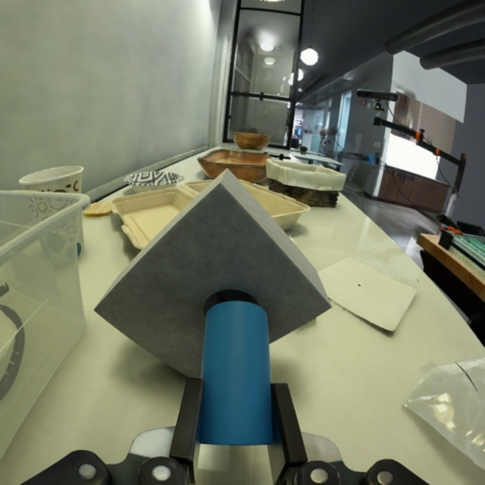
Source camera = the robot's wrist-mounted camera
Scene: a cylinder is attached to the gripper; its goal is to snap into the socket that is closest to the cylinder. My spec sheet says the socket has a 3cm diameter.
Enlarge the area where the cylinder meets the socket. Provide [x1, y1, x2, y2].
[120, 195, 410, 485]
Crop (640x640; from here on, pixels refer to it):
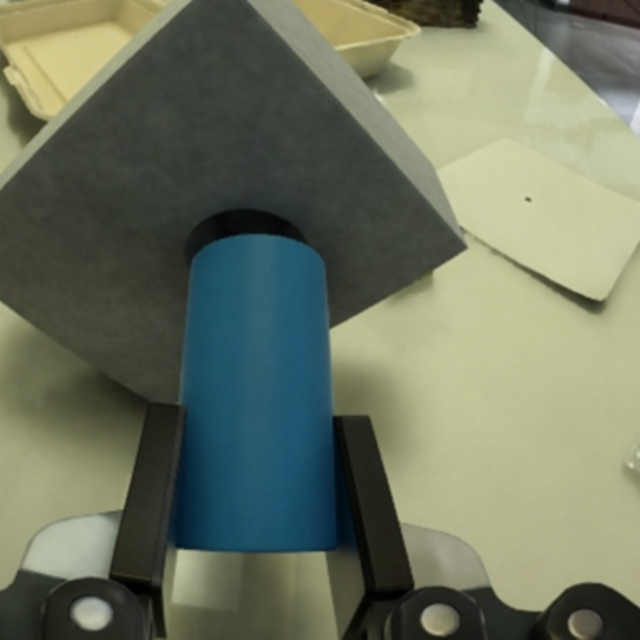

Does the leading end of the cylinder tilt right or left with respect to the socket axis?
Left

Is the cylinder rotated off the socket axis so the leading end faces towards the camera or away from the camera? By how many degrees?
16° towards

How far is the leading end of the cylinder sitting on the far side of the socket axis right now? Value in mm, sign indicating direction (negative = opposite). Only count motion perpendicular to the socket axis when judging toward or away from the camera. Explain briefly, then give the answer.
Leading end at (258, 269), socket at (247, 258)
Gap along the axis ≈ 9.6 mm
Pushed straight in, it lands at (259, 240)
Its miss has a component of 18.6 px towards the camera
Scale that way ≈ 3.15 px/mm
Offset = 18.6 / 3.15 = 5.9 mm
Final answer: -5.9
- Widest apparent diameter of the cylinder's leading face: 134 px
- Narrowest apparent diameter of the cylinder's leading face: 67 px
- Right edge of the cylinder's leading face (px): (324, 270)
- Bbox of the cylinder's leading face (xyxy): [191, 233, 324, 299]
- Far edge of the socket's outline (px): (245, 301)
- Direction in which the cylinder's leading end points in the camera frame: [0.00, -0.67, 0.74]
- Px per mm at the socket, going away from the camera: 3.1
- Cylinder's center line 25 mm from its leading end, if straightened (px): (253, 362)
